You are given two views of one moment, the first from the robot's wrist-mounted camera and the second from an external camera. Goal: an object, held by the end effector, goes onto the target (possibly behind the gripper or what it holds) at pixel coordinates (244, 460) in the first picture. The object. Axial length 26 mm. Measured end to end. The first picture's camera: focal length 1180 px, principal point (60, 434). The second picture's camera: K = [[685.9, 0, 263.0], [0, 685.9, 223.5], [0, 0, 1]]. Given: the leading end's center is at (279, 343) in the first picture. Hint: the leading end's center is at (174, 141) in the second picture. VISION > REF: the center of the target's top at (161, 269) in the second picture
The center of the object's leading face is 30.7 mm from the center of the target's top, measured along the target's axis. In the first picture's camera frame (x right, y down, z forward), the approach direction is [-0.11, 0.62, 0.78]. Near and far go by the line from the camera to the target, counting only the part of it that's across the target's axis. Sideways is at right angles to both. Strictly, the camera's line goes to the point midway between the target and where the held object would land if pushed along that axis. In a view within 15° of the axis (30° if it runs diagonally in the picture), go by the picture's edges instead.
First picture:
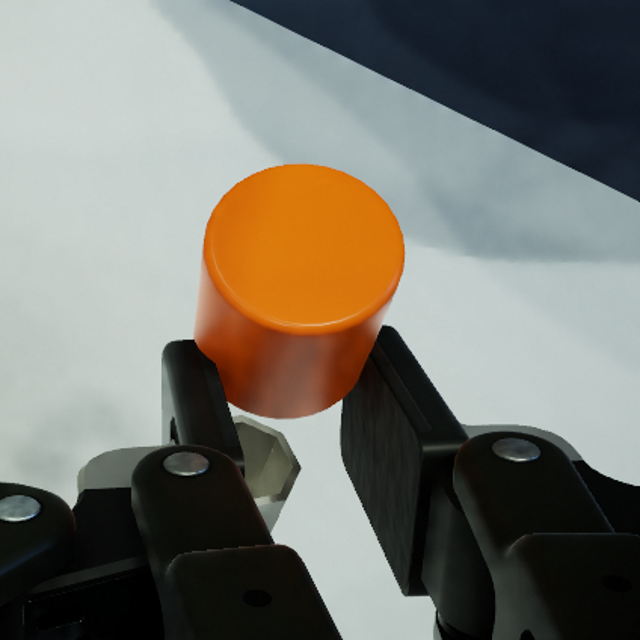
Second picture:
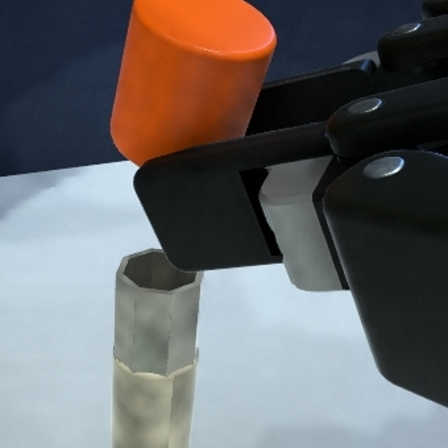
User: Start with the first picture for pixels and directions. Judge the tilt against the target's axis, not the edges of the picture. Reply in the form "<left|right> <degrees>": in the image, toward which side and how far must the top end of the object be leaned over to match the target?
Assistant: right 2.9
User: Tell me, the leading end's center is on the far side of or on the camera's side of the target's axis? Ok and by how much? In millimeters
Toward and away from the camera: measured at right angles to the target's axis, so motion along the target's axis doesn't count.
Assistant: Camera's side, 3.4 mm
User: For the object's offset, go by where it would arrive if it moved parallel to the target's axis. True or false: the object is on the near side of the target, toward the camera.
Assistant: True
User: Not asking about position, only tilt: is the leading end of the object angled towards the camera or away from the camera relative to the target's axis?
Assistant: Away
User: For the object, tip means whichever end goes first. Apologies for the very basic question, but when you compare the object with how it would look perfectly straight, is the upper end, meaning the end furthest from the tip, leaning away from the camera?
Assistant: No
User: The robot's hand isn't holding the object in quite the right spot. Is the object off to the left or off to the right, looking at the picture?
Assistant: It's off to the left.
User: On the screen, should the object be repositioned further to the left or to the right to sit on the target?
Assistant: It should be repositioned further to the right.
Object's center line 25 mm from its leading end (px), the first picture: (303, 249)
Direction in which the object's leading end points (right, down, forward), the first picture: [0.05, 0.39, 0.92]
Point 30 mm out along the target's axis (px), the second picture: (167, 138)
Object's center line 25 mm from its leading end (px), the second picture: (205, 23)
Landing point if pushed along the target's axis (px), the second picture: (166, 278)
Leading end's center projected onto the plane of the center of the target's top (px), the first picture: (230, 472)
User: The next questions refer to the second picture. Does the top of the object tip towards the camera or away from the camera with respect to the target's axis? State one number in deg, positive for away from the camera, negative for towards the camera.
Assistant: -15.2
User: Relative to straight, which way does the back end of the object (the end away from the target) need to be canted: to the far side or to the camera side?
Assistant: Far side
